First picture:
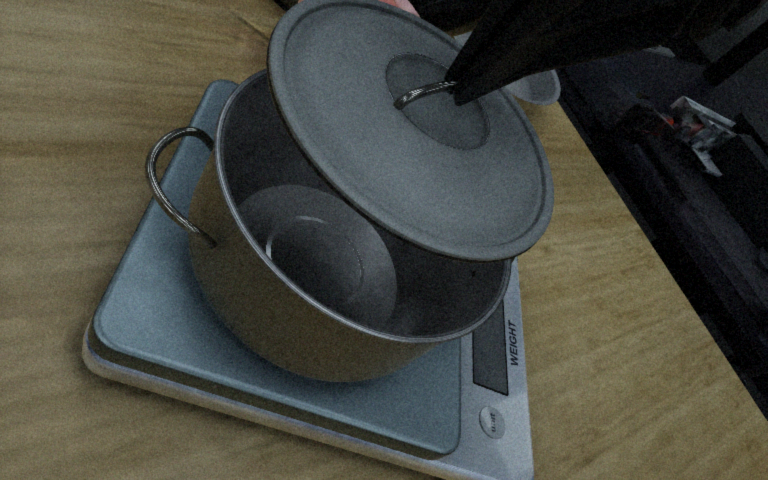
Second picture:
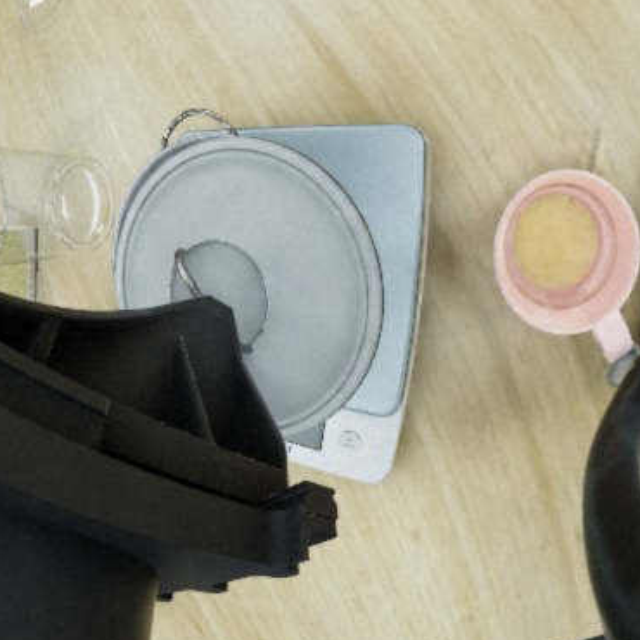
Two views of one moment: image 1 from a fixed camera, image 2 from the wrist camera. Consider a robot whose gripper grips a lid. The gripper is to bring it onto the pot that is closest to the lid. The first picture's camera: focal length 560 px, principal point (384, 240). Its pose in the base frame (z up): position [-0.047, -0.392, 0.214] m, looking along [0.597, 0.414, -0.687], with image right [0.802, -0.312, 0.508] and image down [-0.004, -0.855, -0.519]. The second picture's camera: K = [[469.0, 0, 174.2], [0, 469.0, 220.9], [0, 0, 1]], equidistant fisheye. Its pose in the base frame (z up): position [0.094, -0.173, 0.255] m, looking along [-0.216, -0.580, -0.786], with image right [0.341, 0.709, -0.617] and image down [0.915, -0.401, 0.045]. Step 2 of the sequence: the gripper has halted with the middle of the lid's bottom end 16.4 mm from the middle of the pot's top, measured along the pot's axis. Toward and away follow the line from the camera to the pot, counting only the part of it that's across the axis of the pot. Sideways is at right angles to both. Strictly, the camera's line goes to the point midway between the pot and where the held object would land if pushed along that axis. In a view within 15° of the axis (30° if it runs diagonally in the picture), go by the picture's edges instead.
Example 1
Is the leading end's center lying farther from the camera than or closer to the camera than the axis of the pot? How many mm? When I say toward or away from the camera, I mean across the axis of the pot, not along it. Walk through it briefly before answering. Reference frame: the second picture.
The second picture: leading end at (231, 294), pot at (206, 269)
The first picture: leading end at (421, 121), pot at (382, 186)
Let g be the gap along the axis, d the offset away from the second picture's camera, and s the offset downward in the second picture
s ≈ 12.8 mm
In the second picture it looks -7.5 mm out along the axis: 0.58 g + 0.82 d - 0.04 s = -7.5
In the first picture it looks 27.6 mm out along the axis: 0.77 g - 0.46 d + 0.44 s = 27.6
Solving: g = 16.5 mm, d = -20.2 mm
Answer: Closer, 20.2 mm
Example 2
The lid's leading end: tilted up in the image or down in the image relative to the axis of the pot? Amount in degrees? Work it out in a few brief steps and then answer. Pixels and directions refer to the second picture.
Leading end at (231, 294)
10 mm back along its center line: (217, 298)
If it were straight, that would be at (217, 298)
The difference has a component of 0.3 px up in the image
At about 2.67 px/mm, that's 0.3 / 2.67 = 0.1 mm
Its tail end leans asin(0.1 / 10) = 1° that way, so its leading end points down in the image
Answer: Down, 1°
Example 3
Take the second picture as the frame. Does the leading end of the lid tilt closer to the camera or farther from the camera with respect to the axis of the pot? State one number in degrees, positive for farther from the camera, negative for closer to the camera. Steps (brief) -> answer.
If it were straight, the lid would be seen about 33° from end-on
It's seen about 34° from end-on
Its tail end leans 34 - 33 = 1° farther from the camera, so its leading end points closer to the camera
Answer: -1
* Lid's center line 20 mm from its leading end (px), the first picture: (453, 83)
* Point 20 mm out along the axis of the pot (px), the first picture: (412, 151)
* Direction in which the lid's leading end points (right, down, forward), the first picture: [-0.50, 0.51, 0.70]
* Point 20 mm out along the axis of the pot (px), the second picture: (178, 275)
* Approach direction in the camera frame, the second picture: [0.62, -0.04, 0.79]
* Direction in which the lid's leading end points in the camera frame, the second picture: [0.63, -0.04, 0.78]
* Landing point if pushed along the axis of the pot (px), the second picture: (251, 287)
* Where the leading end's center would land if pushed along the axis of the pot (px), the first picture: (398, 149)
